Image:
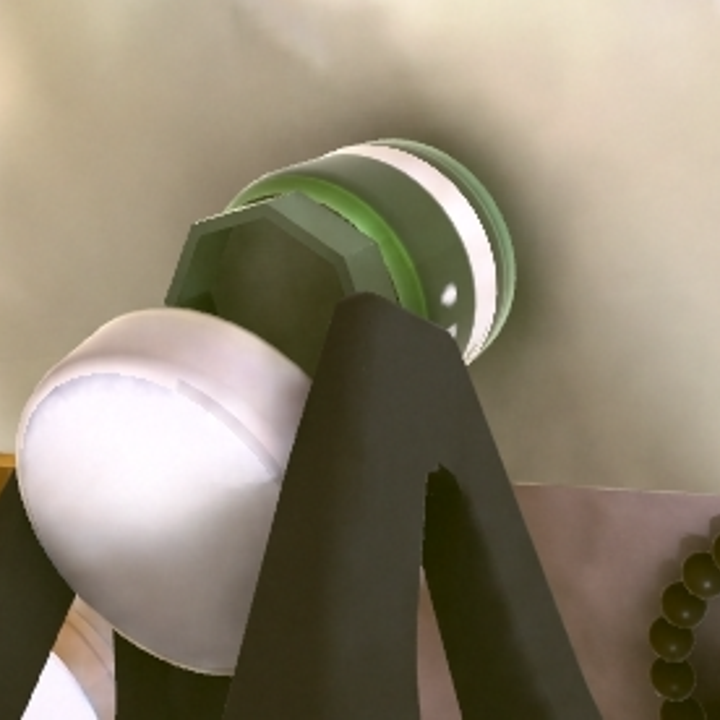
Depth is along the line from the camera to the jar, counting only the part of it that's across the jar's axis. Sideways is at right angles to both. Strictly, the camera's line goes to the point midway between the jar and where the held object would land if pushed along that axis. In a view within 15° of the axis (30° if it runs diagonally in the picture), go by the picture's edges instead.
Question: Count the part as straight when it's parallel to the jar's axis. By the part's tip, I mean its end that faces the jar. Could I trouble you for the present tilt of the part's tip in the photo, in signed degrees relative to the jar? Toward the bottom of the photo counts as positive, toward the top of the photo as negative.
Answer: -10°

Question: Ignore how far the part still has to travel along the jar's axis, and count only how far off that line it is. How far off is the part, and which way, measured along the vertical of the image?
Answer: 9.0 mm toward the bottom

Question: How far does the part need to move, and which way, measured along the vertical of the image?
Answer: 9.0 mm toward the top

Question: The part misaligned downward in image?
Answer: Yes

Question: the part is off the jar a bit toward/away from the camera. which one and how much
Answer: toward, 1.5 mm
